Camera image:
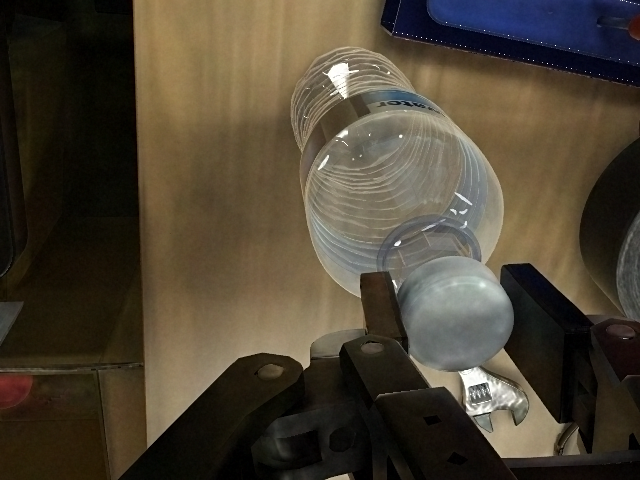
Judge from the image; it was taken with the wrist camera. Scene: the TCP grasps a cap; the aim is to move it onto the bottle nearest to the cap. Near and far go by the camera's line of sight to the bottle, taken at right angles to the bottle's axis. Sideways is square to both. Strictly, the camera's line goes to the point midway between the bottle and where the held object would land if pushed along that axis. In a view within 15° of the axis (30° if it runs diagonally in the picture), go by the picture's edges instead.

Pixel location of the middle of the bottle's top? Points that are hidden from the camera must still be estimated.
(437, 279)

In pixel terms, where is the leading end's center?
(447, 303)

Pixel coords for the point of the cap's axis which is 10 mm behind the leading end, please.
(457, 327)

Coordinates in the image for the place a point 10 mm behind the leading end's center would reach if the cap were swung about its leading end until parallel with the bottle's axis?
(458, 326)

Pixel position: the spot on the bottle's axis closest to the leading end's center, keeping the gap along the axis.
(452, 311)

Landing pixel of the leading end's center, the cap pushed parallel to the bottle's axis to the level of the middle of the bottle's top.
(433, 272)

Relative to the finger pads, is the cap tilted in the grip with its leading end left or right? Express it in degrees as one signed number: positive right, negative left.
-1

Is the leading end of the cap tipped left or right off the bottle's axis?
Right

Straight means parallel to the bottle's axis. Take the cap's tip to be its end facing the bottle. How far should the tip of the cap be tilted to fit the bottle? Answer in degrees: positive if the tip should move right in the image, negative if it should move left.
-2°

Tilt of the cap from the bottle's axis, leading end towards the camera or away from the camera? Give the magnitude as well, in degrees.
2 deg towards

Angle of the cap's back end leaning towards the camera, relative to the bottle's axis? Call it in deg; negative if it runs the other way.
-2

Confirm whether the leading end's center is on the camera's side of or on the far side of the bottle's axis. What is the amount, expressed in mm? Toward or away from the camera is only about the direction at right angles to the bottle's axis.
2.7 mm to the camera's side

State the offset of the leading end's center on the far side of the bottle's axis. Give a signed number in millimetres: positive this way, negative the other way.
-2.7
